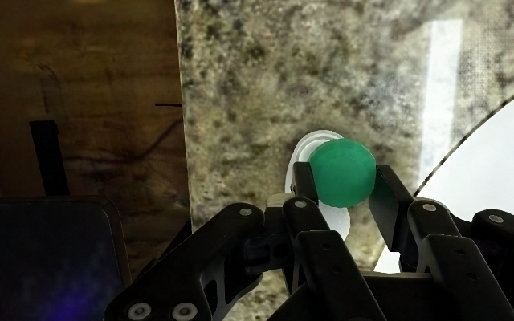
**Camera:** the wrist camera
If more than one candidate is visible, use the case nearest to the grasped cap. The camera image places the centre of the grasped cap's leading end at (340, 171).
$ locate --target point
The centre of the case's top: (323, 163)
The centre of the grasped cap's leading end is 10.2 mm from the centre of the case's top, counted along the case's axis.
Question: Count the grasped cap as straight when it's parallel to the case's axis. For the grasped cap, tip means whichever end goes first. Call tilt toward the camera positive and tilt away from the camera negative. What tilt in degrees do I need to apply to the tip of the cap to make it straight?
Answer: -6.5°
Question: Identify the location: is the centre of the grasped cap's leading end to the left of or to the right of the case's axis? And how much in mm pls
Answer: 7 mm right
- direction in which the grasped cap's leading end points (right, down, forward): [0.10, -0.36, 0.93]
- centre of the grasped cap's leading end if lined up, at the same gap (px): (323, 169)
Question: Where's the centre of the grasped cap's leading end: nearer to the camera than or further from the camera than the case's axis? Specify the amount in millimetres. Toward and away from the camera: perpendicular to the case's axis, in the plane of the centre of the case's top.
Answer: 2 mm further
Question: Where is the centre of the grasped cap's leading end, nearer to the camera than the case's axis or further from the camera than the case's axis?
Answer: further
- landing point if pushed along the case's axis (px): (338, 165)
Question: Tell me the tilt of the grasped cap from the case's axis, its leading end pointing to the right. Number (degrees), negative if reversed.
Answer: -0.8
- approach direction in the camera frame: [0.14, -0.26, 0.96]
